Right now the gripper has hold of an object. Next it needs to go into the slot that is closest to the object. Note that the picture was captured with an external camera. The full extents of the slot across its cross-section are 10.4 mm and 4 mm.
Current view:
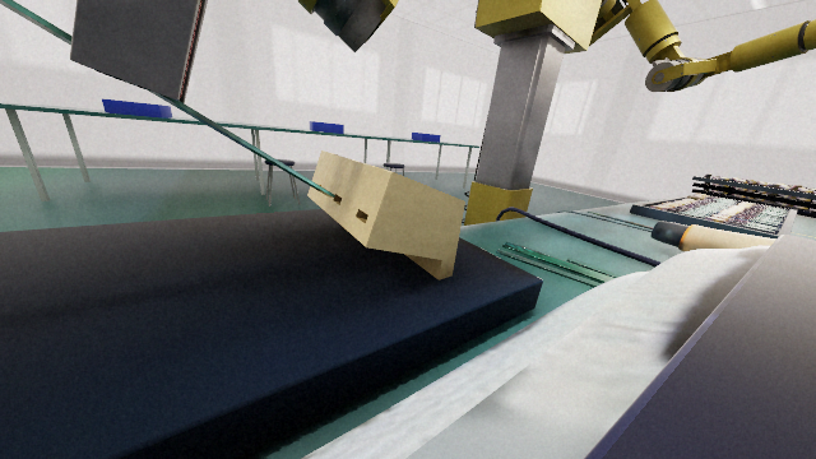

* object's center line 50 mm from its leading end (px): [230, 135]
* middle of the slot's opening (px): [337, 199]
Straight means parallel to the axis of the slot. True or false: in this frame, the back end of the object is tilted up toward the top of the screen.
True
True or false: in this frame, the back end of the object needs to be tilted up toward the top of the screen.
False
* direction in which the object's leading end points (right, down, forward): [0.65, 0.42, 0.63]
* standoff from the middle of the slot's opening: 2.8 mm
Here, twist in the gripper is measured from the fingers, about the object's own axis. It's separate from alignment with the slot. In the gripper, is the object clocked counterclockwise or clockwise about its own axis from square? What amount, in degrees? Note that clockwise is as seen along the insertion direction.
Unclear from this view: probably between 6° clockwise and 34° counterclockwise. A closer look or another angle would help.
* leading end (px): [332, 196]
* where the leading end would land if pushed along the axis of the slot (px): [336, 197]
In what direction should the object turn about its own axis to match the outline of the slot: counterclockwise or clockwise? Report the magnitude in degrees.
Hard to tell from this view: probably between 19° clockwise and 21° counterclockwise. A closer look or another angle would help.
